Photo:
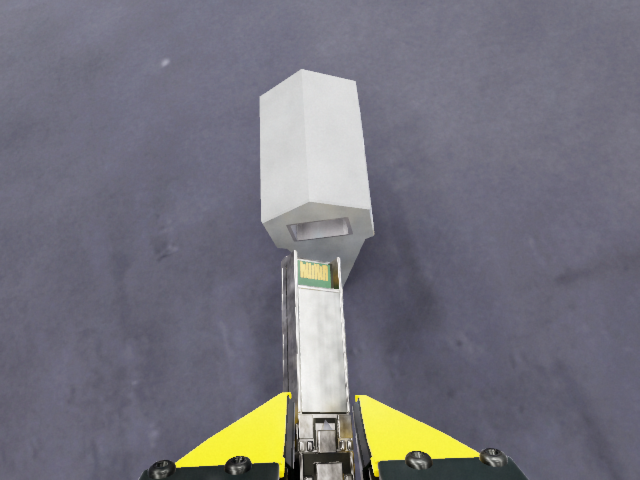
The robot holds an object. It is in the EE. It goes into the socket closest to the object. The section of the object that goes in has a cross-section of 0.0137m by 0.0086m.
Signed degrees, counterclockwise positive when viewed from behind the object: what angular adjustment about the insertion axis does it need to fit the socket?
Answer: +37
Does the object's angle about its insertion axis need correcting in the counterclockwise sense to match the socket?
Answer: Yes.
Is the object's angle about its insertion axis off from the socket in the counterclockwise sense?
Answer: No.
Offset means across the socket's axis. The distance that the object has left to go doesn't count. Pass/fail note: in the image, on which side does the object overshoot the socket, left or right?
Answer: Left
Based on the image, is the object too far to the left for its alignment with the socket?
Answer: Yes
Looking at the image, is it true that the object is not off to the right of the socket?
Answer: Yes
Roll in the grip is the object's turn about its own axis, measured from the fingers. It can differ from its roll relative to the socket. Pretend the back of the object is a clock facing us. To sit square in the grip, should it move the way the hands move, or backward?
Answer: It should move backward, 27°.
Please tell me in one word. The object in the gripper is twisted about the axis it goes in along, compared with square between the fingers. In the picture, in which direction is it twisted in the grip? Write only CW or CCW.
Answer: CW
